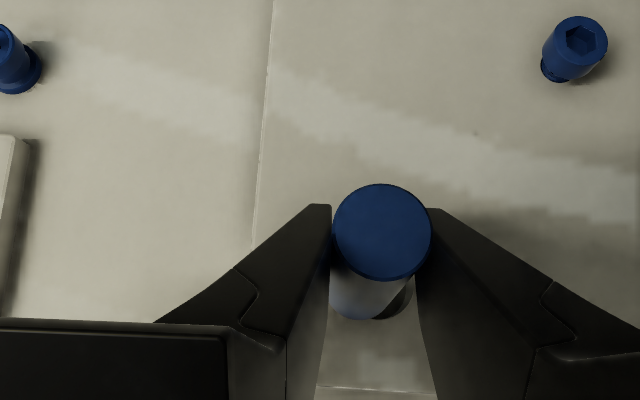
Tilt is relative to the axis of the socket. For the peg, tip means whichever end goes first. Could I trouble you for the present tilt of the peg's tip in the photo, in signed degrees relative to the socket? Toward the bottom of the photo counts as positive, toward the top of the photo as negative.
+5°
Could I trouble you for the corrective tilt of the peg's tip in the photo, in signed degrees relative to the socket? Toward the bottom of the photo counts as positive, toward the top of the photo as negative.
-5°
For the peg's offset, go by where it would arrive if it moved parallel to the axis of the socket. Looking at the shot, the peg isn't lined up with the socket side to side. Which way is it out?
Left
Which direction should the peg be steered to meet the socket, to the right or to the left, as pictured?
It should be steered to the right.
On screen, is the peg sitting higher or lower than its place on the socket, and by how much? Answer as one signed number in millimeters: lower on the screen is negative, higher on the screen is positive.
-0.8 mm
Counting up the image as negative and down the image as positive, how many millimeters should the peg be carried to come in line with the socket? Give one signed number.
-0.8 mm
